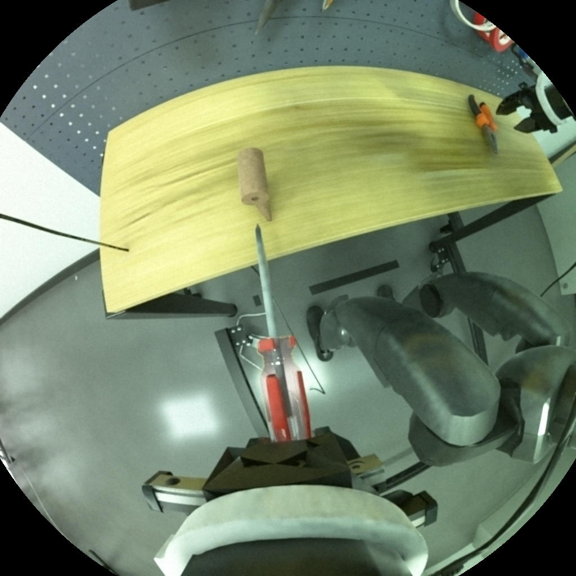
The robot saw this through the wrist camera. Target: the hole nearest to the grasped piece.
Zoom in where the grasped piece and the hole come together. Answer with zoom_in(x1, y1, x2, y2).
zoom_in(210, 170, 310, 270)
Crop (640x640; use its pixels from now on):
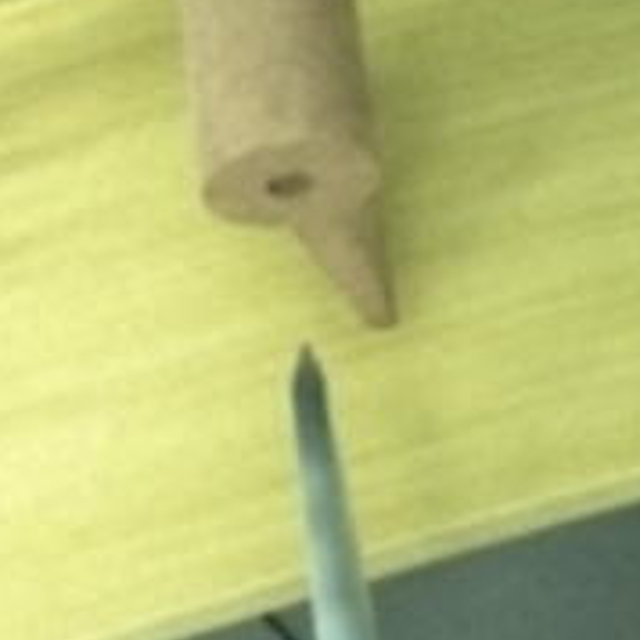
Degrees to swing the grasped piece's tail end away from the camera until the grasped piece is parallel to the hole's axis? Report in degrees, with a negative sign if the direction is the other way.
+10
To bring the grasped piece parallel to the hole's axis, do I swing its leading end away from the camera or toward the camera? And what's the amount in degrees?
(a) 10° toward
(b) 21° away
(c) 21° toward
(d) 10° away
a
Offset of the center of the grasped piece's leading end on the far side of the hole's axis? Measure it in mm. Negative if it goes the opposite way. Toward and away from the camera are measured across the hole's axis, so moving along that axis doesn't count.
0
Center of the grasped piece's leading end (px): (306, 345)
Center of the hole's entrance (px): (291, 186)
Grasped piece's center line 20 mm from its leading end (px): (327, 503)
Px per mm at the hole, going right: 8.6
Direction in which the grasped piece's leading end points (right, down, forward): [-0.17, -0.95, 0.27]
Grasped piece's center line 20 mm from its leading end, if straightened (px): (329, 514)
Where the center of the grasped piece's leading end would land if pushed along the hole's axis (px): (286, 187)
